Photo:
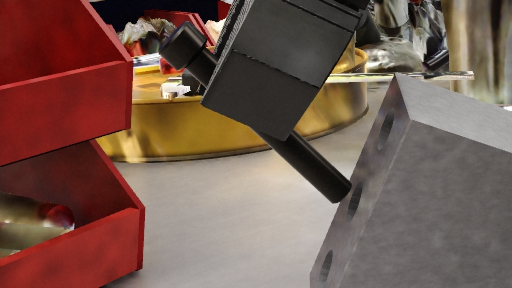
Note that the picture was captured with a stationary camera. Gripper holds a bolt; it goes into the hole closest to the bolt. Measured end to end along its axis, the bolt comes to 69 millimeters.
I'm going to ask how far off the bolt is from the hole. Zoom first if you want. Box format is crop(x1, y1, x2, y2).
crop(260, 120, 390, 250)
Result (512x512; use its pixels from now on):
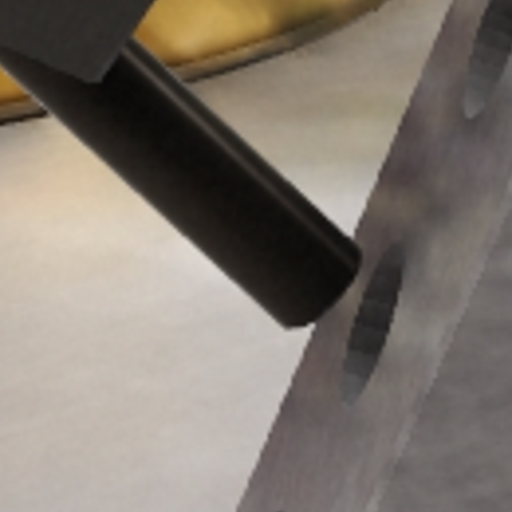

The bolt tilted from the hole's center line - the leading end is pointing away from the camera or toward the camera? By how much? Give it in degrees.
11° away

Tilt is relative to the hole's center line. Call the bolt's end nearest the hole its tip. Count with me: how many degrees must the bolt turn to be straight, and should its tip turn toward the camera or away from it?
11 degrees, toward the camera.

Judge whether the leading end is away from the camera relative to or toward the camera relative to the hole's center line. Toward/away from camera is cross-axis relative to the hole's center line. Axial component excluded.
away

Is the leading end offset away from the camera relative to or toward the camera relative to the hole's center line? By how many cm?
0.31 cm away

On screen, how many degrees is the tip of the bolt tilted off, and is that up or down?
23°, down

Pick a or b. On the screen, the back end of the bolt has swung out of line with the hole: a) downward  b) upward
b
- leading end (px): [325, 291]
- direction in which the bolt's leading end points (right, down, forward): [0.72, 0.66, 0.23]
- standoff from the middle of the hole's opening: 0.35 cm
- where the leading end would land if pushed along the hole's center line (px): [368, 305]
